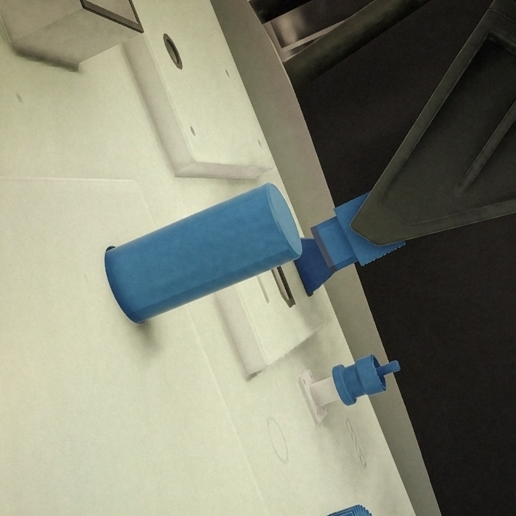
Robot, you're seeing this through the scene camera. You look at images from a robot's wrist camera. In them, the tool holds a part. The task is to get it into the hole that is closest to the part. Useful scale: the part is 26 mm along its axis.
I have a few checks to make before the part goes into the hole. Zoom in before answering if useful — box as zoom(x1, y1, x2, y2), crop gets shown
zoom(230, 180, 380, 330)
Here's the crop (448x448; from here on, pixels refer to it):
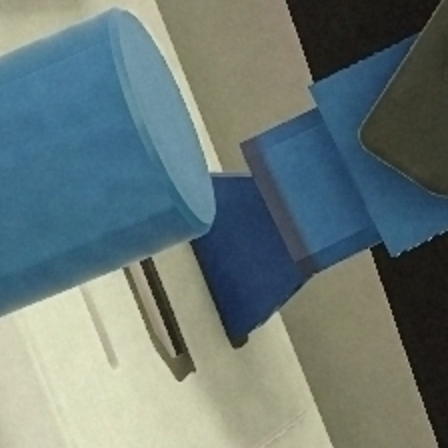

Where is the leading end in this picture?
(273,211)

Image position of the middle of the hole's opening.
(145,282)

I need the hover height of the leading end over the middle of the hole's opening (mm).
17.1

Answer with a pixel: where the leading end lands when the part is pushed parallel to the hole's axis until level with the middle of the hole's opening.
(137,265)

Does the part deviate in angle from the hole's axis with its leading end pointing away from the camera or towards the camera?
Towards

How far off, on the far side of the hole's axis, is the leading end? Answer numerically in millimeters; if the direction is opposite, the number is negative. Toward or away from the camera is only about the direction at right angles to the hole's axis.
-0.5

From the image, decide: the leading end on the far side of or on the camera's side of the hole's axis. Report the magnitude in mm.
0.5 mm to the camera's side

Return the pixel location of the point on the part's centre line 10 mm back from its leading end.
(351,172)

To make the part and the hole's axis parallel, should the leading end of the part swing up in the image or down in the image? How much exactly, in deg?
4° up

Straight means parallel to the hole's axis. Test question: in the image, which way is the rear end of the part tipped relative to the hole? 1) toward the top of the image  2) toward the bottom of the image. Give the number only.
1

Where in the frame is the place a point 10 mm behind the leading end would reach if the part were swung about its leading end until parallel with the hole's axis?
(353,178)

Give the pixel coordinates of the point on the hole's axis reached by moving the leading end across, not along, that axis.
(281,228)
